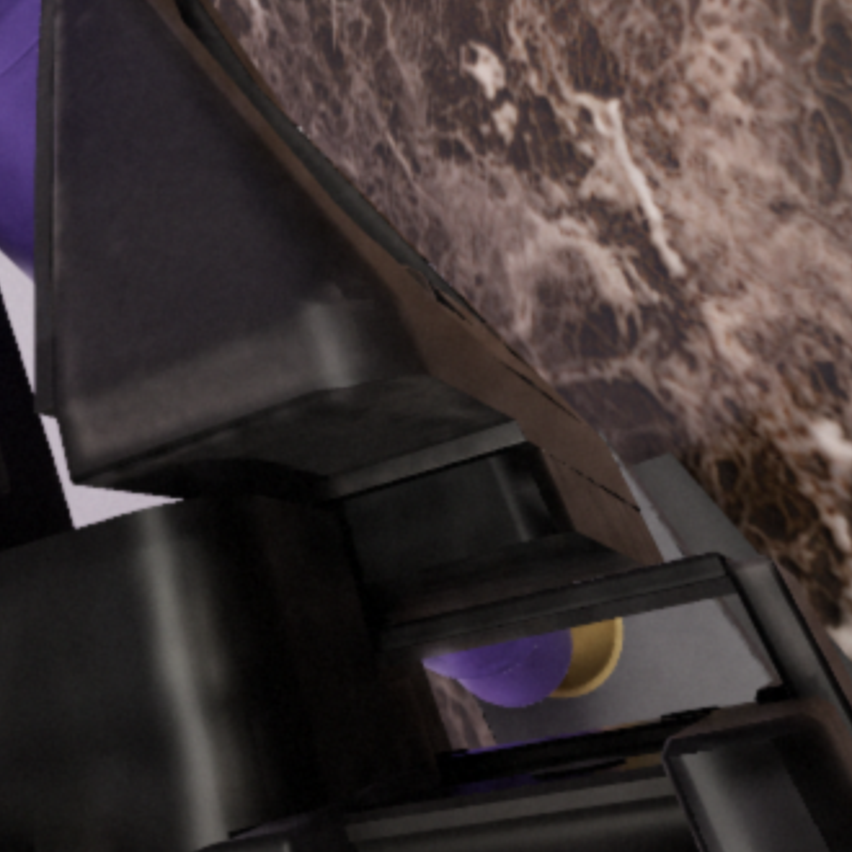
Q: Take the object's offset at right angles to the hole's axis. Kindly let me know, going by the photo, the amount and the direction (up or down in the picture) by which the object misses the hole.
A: Down, 7.5 mm
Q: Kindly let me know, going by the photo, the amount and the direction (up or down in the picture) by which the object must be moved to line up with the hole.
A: Up, 7.5 mm
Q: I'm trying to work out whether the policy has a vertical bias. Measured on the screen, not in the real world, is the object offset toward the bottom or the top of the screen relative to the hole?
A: Bottom
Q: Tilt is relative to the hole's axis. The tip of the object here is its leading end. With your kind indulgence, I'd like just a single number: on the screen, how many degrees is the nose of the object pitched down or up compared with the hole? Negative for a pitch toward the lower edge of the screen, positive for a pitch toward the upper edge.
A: -10°
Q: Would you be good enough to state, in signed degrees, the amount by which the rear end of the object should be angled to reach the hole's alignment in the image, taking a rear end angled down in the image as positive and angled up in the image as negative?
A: +10°
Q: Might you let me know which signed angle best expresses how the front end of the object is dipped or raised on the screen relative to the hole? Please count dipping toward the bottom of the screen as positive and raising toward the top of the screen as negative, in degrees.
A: +10°
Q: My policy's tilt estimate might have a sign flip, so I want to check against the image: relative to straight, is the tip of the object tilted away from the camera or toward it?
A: The tip is tilted toward the camera.
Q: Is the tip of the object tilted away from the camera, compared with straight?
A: No
